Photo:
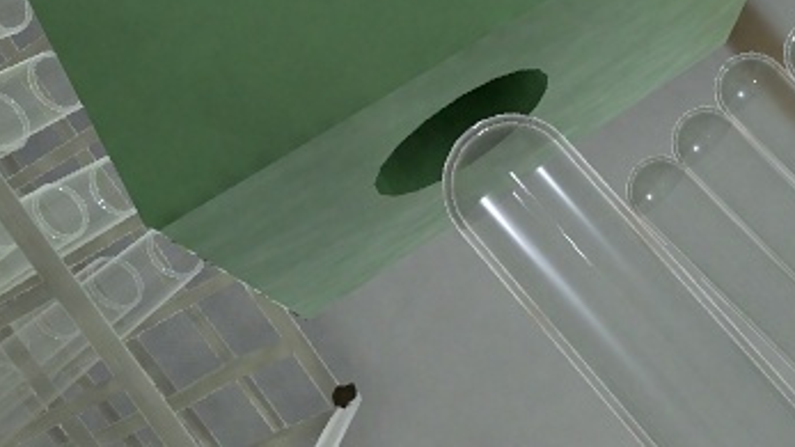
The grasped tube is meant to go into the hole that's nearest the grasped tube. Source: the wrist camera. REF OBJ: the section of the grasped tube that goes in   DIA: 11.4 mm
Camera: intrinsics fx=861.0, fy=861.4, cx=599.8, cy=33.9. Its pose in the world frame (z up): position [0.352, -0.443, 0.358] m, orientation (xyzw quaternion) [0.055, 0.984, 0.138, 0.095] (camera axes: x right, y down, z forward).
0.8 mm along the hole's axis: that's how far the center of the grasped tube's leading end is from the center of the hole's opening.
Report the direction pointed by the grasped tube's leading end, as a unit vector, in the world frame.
[0.64, -0.73, -0.25]

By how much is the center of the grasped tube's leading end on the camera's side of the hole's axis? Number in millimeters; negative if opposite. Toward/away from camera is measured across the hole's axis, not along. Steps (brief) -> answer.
Leading end at (467, 132), hole at (465, 133)
Gap along the axis ≈ 0.8 mm
Pushed straight in, it lands at (462, 124)
Its miss has a component of 9.3 px nearer to the camera
Scale that way ≈ 3.68 px/mm
Offset = 9.3 / 3.68 = 2.5 mm
Answer: 2.5

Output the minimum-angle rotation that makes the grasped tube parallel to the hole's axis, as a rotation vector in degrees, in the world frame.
[6, 6, -2]

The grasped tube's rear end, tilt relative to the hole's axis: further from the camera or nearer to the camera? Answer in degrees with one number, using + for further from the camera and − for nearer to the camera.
7
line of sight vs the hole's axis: 72°
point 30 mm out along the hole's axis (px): (679, 444)
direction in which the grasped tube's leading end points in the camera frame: [-0.68, -0.72, 0.18]
